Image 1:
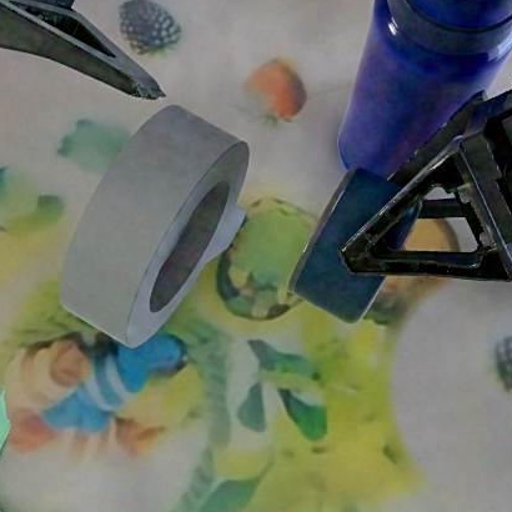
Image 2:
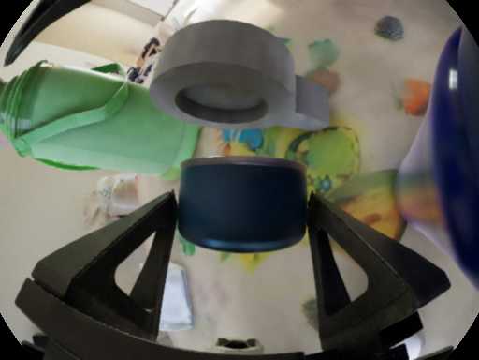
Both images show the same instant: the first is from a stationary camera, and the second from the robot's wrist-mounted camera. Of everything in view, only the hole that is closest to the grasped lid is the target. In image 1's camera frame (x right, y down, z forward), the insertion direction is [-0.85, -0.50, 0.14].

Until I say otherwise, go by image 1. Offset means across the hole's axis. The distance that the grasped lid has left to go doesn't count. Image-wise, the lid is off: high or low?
High
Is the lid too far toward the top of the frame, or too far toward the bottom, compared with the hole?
Too far toward the top
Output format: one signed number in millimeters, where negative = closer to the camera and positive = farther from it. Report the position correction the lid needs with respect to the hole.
-6
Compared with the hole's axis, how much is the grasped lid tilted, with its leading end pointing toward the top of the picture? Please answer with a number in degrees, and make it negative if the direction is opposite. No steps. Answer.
-1.4
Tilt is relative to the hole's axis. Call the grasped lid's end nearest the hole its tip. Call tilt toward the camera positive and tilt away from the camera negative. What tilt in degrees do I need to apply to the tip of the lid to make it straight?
-3.1°
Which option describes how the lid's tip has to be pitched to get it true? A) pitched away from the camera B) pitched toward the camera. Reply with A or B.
A
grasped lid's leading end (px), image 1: (319, 226)
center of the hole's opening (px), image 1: (190, 247)
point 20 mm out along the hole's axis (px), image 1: (224, 267)
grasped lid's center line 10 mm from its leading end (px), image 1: (337, 236)
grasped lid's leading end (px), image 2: (243, 166)
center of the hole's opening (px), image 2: (221, 107)
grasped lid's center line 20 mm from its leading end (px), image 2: (242, 201)
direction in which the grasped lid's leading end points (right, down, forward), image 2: [0.03, -1.00, 0.05]
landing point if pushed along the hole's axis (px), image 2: (251, 87)
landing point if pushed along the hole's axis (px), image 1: (232, 177)
